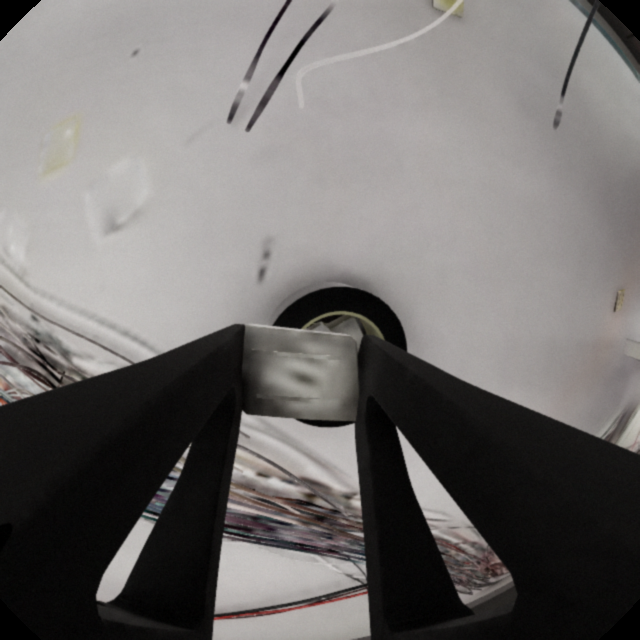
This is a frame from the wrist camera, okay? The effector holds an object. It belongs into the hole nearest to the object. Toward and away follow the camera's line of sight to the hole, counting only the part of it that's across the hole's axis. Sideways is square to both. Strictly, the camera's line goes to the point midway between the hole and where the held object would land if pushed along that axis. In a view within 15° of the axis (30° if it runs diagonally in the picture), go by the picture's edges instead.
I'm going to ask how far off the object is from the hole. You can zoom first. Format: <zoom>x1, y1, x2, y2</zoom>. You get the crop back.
<zoom>100, 150, 460, 510</zoom>
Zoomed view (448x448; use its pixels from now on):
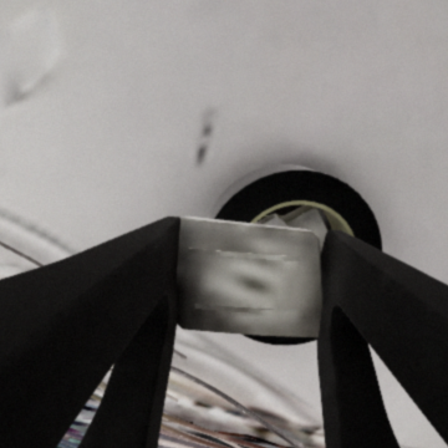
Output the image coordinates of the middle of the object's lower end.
[250, 272]
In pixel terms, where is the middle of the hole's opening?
[297, 265]
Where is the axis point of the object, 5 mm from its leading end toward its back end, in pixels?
[250, 277]
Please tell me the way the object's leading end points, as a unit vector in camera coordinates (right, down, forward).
[-0.09, -0.02, 1.00]
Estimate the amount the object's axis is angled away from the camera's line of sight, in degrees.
11 deg
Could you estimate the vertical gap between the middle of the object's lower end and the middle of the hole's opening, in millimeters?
32 mm
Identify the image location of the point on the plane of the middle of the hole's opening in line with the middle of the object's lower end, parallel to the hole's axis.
[236, 231]
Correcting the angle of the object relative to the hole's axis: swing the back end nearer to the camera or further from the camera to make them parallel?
further
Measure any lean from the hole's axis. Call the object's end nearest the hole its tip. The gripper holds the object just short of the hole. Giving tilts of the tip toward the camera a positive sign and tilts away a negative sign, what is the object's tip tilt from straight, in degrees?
-12°
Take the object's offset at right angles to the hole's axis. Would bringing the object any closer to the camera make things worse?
Yes
